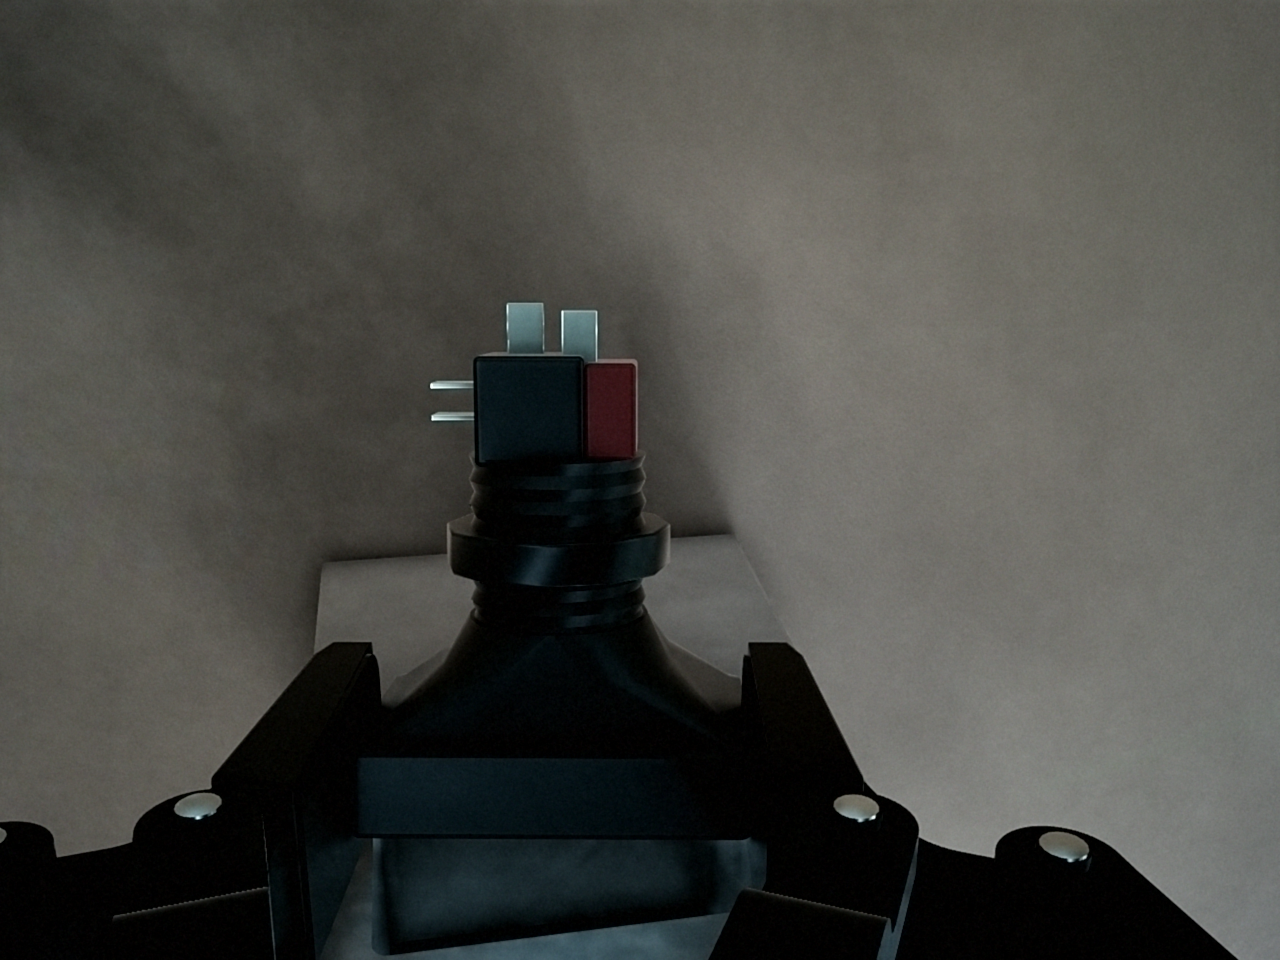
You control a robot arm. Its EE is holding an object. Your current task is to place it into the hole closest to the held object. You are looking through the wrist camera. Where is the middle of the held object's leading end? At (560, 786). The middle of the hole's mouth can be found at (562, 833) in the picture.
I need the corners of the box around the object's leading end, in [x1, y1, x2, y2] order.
[342, 741, 757, 843]
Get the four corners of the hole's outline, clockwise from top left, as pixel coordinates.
(374, 769), (712, 736), (776, 906), (371, 957)
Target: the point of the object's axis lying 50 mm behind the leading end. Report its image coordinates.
(557, 418)
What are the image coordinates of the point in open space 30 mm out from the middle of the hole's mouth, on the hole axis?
(561, 653)
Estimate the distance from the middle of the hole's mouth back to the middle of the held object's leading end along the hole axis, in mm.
8.6 mm
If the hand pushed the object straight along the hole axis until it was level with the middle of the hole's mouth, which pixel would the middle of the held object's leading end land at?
(561, 835)
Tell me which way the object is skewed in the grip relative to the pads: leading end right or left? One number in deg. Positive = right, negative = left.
0
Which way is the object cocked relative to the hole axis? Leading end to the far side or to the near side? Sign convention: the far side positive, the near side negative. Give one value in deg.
-18
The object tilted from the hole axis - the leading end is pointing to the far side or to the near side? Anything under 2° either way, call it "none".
Near side
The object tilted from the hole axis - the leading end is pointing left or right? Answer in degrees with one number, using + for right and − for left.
0
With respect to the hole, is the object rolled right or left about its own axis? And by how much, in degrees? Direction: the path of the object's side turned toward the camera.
Left, 11°
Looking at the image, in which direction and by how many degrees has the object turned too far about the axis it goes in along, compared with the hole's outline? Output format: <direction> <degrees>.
clockwise 11
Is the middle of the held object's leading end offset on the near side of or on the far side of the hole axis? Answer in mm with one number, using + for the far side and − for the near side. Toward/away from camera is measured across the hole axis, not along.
-0.4
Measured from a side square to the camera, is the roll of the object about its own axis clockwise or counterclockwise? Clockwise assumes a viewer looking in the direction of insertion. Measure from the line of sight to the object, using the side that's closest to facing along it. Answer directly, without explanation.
Clockwise
